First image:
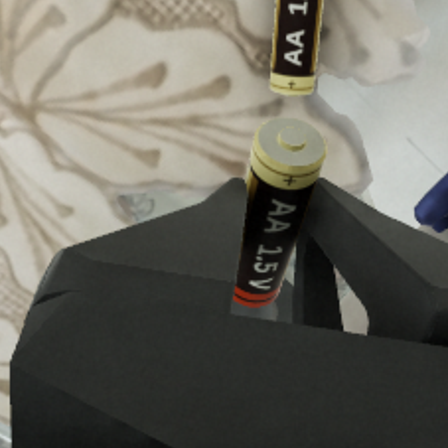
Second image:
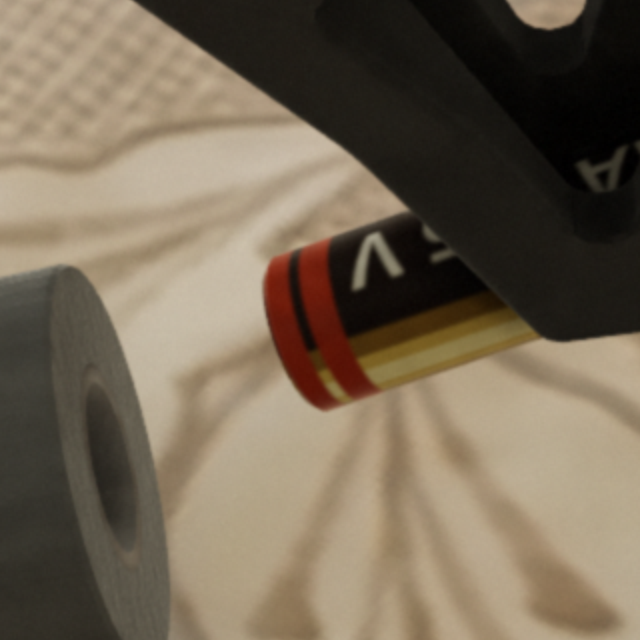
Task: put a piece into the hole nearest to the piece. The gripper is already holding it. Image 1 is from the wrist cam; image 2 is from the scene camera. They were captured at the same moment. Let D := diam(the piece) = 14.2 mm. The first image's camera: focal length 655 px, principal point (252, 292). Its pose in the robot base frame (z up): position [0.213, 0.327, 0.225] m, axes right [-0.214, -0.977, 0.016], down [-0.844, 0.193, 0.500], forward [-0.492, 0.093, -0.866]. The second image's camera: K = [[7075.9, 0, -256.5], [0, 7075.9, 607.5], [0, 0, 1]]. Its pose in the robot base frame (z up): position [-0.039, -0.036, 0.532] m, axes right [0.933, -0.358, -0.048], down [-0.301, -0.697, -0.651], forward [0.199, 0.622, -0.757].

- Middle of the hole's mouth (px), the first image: (245, 307)
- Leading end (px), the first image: (251, 285)
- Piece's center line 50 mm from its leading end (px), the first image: (293, 136)
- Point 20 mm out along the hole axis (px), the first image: (257, 256)
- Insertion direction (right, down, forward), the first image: [-0.17, 0.68, 0.71]
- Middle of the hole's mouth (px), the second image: (111, 467)
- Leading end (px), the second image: (292, 337)
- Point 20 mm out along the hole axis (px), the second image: (331, 421)
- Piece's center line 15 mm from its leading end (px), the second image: (451, 282)
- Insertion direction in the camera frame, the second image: [-0.94, 0.20, 0.26]
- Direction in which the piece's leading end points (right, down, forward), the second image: [-0.88, 0.30, 0.37]
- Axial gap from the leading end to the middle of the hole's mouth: 19.4 mm
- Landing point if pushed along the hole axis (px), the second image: (77, 382)
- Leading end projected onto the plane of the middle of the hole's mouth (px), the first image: (239, 334)

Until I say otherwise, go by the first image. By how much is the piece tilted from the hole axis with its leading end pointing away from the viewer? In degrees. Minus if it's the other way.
9

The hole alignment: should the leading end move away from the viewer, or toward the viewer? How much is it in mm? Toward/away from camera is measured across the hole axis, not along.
Away, 10.2 mm

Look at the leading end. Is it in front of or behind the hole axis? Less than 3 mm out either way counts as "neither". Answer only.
In front
